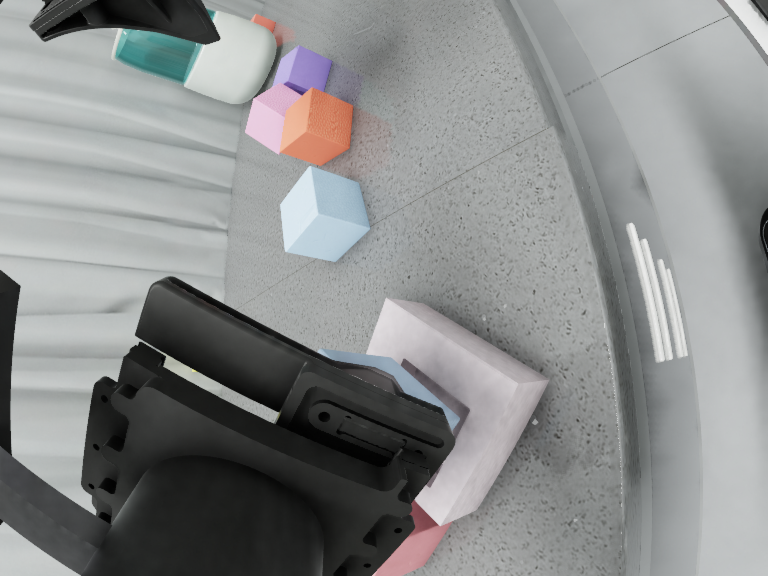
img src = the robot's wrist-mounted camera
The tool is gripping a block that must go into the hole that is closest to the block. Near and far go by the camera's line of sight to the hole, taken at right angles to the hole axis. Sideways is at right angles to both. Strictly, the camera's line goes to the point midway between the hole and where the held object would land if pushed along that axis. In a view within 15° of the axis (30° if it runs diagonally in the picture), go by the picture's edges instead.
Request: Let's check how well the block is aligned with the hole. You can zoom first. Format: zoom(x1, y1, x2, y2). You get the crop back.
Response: zoom(280, 306, 550, 576)
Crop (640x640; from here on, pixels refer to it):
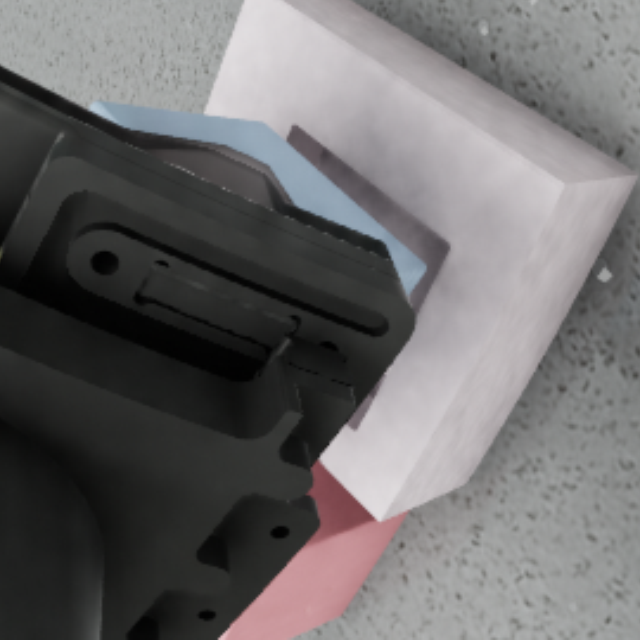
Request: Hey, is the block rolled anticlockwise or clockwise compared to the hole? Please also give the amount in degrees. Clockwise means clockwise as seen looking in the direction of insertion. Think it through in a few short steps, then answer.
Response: Across its leading end, its midline runs from (210, 209) to (363, 361)
Matched to the hole, that would run from (205, 218) to (369, 352)
So it's rolled about 5° clockwise
=> 5° clockwise
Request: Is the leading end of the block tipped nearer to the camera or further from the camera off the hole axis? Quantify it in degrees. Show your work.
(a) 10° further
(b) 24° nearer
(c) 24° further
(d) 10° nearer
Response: Leading end at (282, 282)
10 mm back along its center line: (255, 285)
If it were straight, that would be at (250, 286)
The difference has a component of 5.3 px nearer to the camera
At about 2.89 px/mm, that's 5.3 / 2.89 = 1.8 mm
Its rear end leans asin(1.8 / 10) = 10° that way, so its leading end points further from the camera
=> a
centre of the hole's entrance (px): (324, 276)
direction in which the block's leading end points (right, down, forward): [0.63, 0.21, 0.75]
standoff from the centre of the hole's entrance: 14.1 mm
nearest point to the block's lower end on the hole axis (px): (282, 282)
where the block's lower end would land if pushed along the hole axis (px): (324, 276)
